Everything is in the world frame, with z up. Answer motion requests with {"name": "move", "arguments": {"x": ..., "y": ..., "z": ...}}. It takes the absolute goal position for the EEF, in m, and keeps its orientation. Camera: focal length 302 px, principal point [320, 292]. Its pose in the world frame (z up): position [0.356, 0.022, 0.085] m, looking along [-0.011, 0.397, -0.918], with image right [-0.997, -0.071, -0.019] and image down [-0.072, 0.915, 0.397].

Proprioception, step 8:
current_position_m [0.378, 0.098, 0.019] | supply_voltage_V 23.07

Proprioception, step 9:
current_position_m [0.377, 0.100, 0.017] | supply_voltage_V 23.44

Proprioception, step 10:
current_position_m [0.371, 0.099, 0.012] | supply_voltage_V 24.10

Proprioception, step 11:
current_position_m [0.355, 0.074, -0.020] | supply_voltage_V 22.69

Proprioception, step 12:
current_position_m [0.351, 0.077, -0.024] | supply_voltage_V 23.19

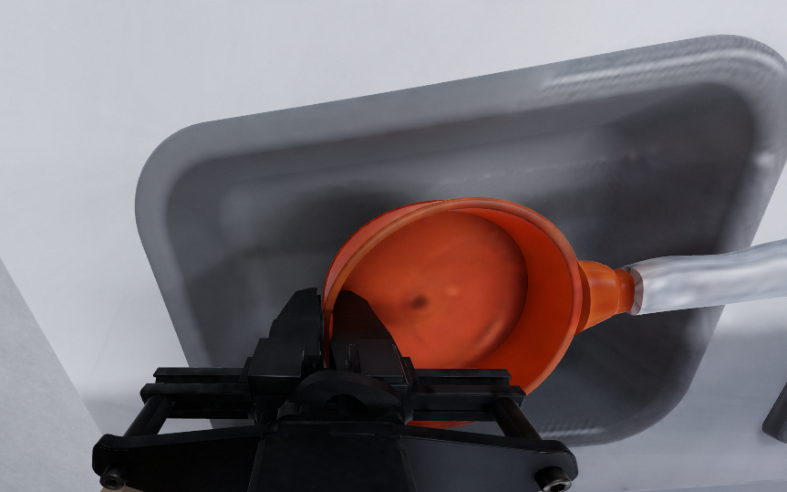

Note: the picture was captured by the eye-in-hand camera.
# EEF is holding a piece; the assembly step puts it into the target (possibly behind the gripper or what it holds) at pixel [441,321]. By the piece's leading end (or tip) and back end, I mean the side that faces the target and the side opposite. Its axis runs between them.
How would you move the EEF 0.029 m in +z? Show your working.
Now at [0.351, 0.077, -0.024]
Move by [0.000, 0.000, 0.029]
x: 0.351 + 0.000 = 0.351
y: 0.077 + 0.000 = 0.077
z: -0.024 + 0.029 = 0.005
=> {"name": "move", "arguments": {"x": 0.351, "y": 0.077, "z": 0.005}}
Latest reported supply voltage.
23.19 V
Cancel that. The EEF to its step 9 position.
{"name": "move", "arguments": {"x": 0.377, "y": 0.100, "z": 0.017}}
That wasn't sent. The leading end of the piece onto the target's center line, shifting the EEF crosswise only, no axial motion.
{"name": "move", "arguments": {"x": 0.342, "y": 0.085, "z": -0.024}}
